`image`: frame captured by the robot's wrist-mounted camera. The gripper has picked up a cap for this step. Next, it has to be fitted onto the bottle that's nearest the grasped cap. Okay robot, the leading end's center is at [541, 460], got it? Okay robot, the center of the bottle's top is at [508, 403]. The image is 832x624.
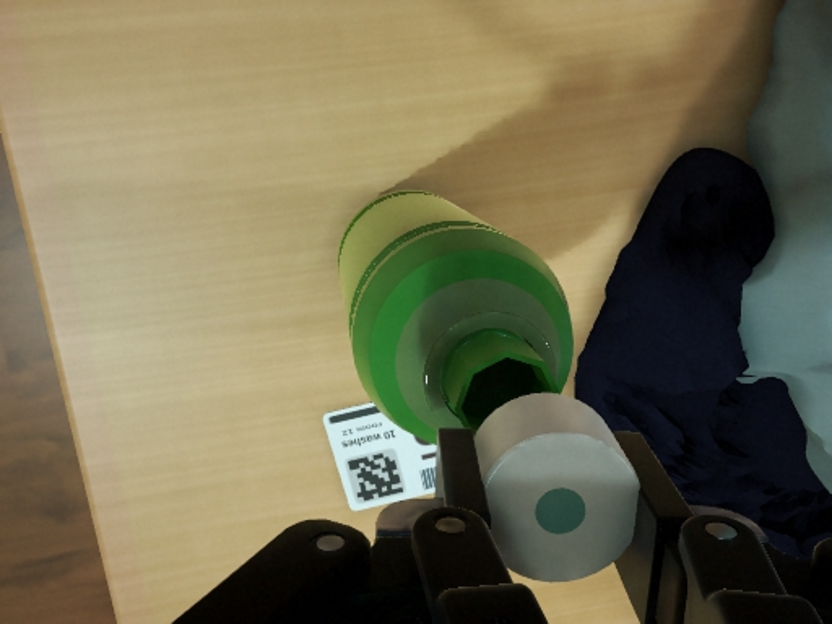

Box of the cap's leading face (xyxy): [467, 391, 614, 526]
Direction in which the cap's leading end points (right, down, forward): [-0.02, -0.26, 0.96]
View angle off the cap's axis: 27 degrees

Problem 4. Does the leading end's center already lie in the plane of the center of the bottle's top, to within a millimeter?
No
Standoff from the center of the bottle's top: 21.2 mm
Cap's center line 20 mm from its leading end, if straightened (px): [571, 505]

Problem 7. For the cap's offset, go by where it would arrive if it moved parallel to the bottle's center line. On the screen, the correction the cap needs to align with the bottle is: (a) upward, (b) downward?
(a) upward

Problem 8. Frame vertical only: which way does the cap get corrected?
Toward the top
